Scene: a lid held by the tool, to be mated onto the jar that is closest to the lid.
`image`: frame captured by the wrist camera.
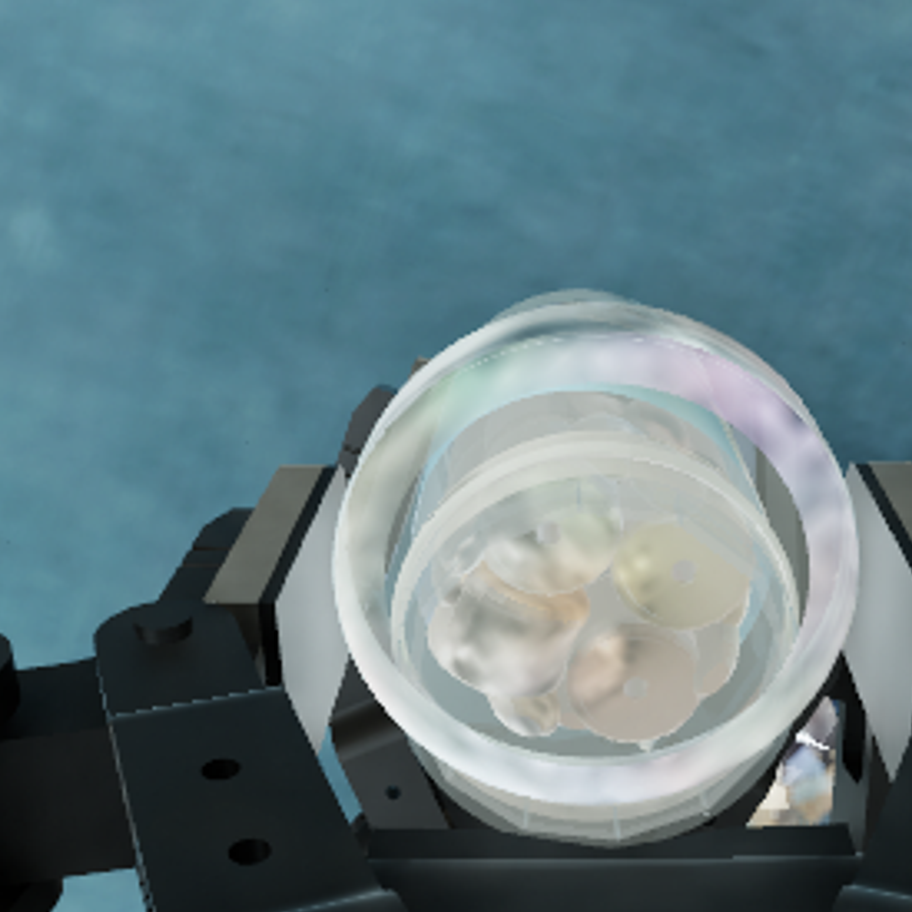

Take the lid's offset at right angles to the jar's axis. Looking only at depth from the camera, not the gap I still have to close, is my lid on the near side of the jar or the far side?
It's on the near side.
